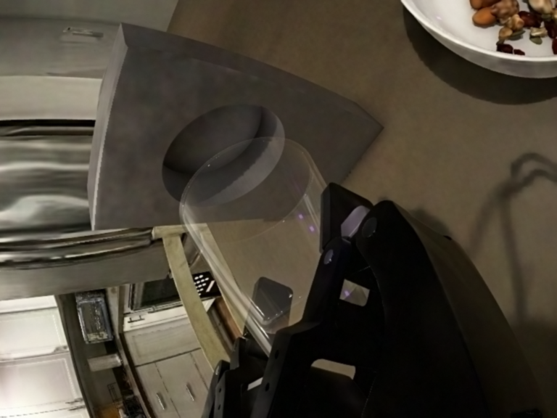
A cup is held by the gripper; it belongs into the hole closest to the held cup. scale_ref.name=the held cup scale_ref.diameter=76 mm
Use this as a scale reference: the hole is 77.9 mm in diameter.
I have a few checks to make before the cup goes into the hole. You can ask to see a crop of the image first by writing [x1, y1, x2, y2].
[30, 50, 340, 360]
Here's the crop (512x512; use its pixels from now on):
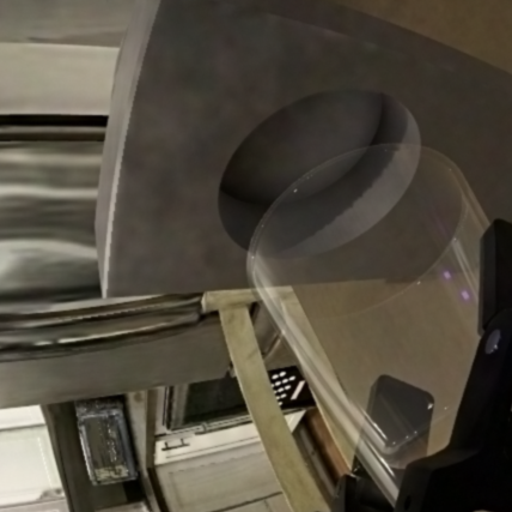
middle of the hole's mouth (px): [325, 183]
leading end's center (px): [363, 244]
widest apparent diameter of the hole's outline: 219 px
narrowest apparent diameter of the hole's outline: 148 px
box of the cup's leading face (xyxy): [245, 142, 466, 321]
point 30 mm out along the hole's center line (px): [361, 244]
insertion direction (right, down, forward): [-0.49, -0.73, 0.47]
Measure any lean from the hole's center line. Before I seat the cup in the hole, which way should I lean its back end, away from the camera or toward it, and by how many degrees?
Away from the camera, by 5 degrees.
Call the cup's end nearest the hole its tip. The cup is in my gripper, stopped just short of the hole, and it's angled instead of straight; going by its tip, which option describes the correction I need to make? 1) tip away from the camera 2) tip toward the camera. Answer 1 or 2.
2
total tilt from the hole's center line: 5°
